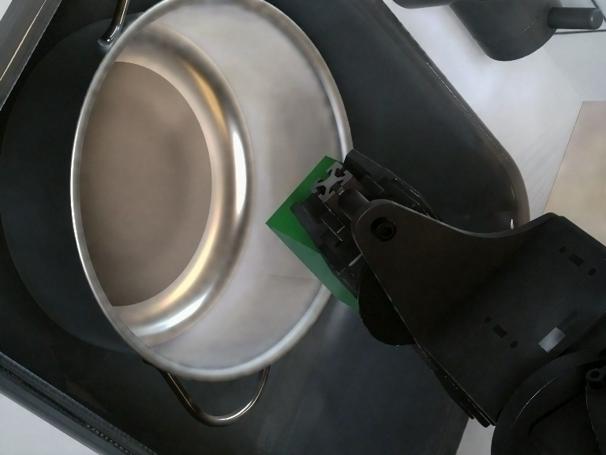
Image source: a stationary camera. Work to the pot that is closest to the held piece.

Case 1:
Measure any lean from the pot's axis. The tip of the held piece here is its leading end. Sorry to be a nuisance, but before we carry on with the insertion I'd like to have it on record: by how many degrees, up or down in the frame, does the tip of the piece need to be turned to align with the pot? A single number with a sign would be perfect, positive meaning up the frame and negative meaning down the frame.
-13.3°

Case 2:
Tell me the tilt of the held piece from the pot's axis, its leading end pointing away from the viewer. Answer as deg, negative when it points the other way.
17.3

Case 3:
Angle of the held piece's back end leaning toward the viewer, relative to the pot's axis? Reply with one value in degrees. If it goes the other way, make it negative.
17.3

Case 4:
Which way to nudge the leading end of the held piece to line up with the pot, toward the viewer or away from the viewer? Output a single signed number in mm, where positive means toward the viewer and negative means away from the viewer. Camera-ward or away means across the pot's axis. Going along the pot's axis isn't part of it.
7

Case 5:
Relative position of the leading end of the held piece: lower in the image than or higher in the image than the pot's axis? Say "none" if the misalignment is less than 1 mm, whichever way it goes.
lower

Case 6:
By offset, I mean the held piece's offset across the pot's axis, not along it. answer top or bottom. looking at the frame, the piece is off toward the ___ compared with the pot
bottom

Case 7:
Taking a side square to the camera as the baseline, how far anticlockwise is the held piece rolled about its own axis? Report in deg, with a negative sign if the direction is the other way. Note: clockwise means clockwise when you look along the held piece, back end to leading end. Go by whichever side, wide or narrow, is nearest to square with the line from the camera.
-16.9
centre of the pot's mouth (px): (229, 185)
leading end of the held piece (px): (331, 228)
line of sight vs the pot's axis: 44.3°
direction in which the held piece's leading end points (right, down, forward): [-0.48, -0.26, 0.84]
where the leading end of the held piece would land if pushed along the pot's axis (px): (244, 224)
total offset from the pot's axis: 14 mm
